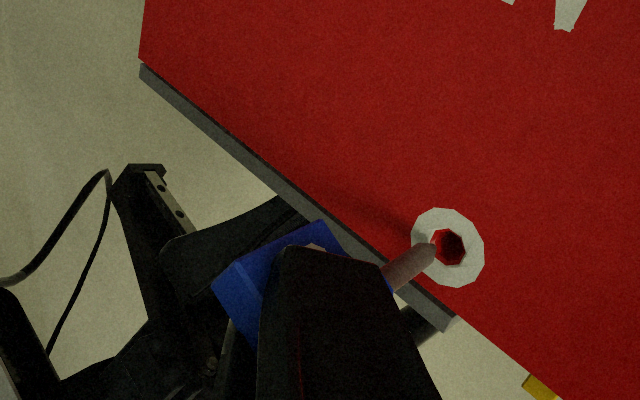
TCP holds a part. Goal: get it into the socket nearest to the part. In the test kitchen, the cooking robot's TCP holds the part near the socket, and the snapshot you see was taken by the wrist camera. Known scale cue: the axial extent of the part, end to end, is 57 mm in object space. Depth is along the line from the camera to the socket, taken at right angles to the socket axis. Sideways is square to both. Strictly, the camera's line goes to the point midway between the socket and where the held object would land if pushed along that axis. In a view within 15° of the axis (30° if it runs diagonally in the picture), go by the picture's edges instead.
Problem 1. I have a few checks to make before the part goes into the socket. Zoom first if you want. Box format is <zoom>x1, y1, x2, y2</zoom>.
<zoom>350, 190, 470, 310</zoom>
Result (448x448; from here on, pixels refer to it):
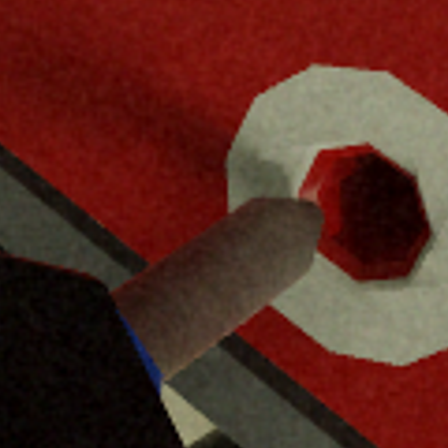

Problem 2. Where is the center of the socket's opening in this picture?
[358, 216]

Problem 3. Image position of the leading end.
[310, 213]

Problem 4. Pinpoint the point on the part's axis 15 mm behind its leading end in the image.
[191, 298]

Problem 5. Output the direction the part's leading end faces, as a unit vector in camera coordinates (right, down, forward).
[0.62, -0.28, 0.73]

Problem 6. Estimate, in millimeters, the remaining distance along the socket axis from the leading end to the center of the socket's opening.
1.6 mm

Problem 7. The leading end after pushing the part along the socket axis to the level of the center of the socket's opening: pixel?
[323, 206]

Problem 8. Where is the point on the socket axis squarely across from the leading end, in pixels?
[345, 223]

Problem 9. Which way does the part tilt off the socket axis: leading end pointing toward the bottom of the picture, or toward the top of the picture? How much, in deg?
3° up

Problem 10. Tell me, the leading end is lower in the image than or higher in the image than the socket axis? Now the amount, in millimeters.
1.7 mm higher

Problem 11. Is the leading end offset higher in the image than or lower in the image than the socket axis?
Higher

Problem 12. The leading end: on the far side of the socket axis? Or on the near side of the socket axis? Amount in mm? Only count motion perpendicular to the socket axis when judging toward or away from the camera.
2.0 mm to the far side

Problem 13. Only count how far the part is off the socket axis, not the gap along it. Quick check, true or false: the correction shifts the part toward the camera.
True
